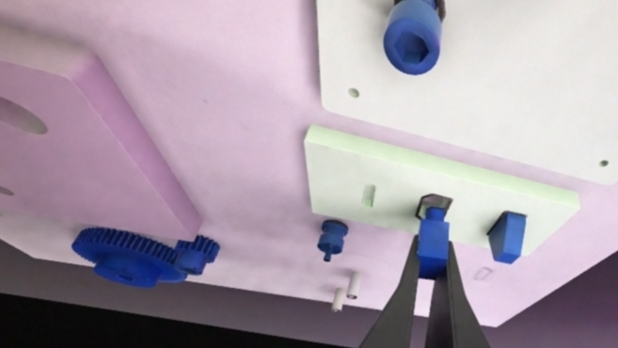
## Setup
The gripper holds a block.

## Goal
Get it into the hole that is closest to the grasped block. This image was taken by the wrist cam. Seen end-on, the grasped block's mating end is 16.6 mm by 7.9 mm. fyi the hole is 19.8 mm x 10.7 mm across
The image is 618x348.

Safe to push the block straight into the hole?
Not yet. Twist the block 6 deg clockwise, as seen from its rear end. Then slide it straight in.
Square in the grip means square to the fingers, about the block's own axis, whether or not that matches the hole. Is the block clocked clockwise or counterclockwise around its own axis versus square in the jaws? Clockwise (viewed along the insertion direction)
Counterclockwise
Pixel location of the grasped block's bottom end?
(432, 217)
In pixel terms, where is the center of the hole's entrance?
(432, 209)
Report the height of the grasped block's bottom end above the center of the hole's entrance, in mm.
4.3 mm
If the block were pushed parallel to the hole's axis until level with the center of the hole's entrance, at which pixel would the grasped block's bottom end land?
(433, 210)
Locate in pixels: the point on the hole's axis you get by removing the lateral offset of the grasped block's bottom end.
(431, 217)
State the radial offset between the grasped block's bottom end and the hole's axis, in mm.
0.6 mm
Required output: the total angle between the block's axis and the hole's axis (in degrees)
2 deg
